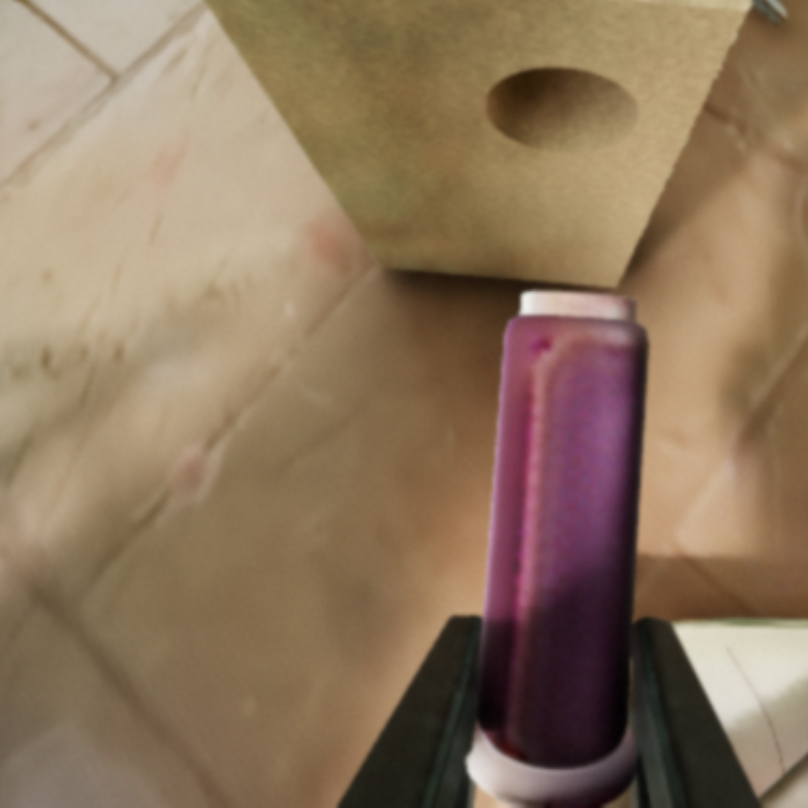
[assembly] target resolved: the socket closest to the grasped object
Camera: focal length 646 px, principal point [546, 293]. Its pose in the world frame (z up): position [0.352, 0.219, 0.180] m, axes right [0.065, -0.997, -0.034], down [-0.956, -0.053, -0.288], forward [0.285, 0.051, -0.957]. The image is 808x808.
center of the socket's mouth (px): [561, 114]
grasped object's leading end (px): [579, 296]
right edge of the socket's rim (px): [638, 120]
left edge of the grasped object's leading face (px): [522, 292]
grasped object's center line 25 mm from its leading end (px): [567, 477]
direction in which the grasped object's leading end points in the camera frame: [0.07, -1.00, 0.07]
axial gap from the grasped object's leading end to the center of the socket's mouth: 30.7 mm
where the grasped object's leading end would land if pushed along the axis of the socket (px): [592, 104]
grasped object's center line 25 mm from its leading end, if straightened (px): [567, 481]

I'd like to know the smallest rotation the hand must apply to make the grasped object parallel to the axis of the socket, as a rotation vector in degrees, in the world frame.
[0, 12, 0]

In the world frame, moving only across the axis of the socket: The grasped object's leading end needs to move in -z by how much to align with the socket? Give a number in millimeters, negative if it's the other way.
3.2

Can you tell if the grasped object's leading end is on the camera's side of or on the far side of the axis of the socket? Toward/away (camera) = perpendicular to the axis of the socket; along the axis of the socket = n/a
camera's side

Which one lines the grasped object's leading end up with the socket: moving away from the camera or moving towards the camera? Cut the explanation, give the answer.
away

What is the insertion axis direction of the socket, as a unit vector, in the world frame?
[1.00, -0.01, 0.00]

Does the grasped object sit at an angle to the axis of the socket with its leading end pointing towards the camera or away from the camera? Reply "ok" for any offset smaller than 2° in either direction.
towards

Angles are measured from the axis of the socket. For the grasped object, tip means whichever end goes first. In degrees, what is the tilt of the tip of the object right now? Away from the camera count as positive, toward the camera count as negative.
-12°

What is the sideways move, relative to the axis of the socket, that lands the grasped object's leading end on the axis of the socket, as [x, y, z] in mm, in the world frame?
[0.1, 4.8, -3.2]
